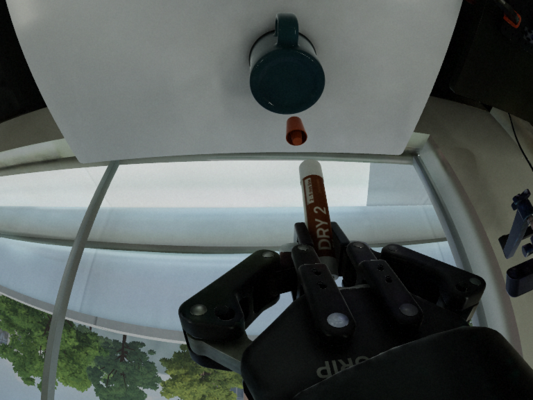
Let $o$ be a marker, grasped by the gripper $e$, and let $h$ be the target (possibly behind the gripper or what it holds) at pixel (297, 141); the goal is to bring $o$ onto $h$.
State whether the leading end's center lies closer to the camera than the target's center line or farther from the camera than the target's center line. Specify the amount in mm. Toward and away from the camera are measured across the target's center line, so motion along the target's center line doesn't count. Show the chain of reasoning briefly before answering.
Leading end at (309, 166), target at (297, 141)
Gap along the axis ≈ 28.5 mm
Pushed straight on, it lands at (305, 143)
Its miss has a component of 3.4 px farther from the camera
Scale that way ≈ 0.88 px/mm
Offset = 3.4 / 0.88 = 3.9 mm
Answer: Farther, 3.9 mm
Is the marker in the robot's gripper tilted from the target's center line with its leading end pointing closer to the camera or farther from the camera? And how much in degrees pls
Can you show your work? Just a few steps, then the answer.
Leading end at (309, 166)
50 mm back along its center line: (317, 220)
If it were straight, that would be at (319, 220)
The difference has a component of 0.4 px closer to the camera
At about 0.79 px/mm, that's 0.4 / 0.79 = 0.5 mm
Its tail end leans asin(0.5 / 50) = 1° that way, so its leading end points farther from the camera
Answer: Farther, 1°
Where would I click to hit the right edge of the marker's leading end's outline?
(320, 165)
